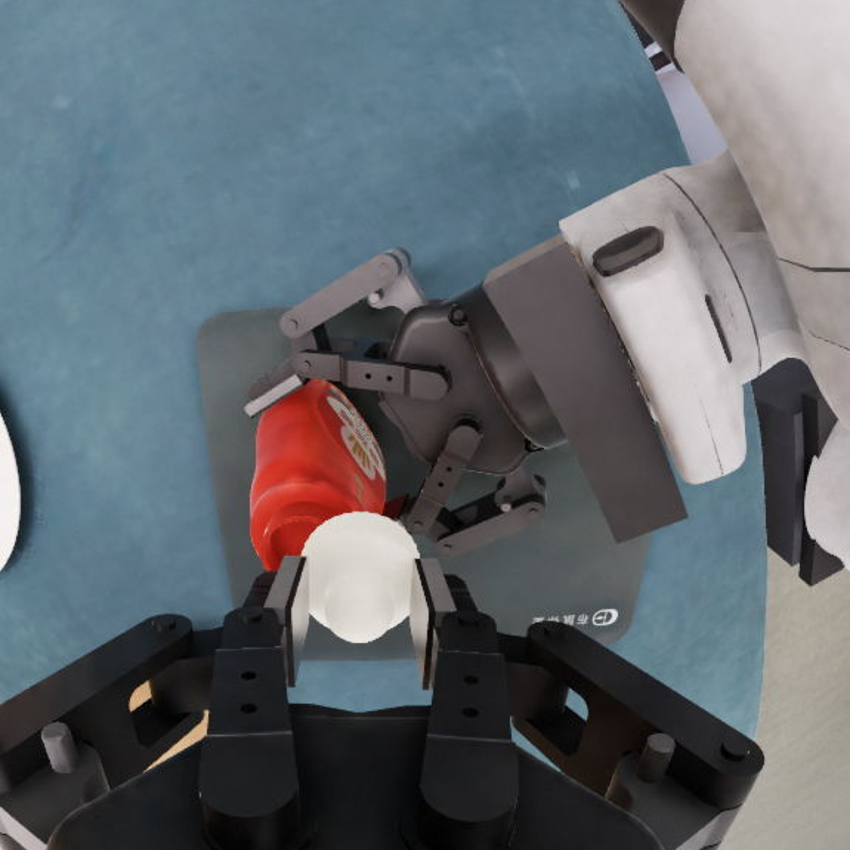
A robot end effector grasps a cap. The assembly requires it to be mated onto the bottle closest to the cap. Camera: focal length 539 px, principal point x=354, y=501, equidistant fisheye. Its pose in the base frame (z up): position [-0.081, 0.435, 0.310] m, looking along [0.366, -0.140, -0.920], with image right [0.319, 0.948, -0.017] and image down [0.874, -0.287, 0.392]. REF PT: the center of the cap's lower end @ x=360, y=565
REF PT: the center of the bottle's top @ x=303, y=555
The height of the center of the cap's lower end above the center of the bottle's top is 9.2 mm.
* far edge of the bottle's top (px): x=300, y=592
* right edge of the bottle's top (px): x=347, y=560
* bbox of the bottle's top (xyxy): [260, 515, 347, 592]
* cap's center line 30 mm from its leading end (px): x=359, y=619
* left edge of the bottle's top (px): x=259, y=549
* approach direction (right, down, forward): [0.02, -0.39, 0.92]
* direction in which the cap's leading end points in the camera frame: [0.02, -0.39, 0.92]
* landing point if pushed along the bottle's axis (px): x=360, y=552
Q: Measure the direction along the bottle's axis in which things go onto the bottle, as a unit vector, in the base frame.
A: [0.00, 0.00, -1.00]
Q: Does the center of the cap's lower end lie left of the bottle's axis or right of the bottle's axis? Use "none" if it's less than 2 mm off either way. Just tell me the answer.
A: right
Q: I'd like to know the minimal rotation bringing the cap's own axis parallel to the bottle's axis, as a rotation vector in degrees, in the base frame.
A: [0, 0, 0]
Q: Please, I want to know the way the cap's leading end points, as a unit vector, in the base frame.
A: [0.00, 0.00, -1.00]
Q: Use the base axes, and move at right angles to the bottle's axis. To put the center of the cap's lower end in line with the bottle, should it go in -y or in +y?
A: -y
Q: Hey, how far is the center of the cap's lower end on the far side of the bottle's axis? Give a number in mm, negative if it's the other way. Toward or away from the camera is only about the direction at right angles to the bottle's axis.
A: -3.7
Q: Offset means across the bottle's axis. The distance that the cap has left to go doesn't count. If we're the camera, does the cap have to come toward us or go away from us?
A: away from us
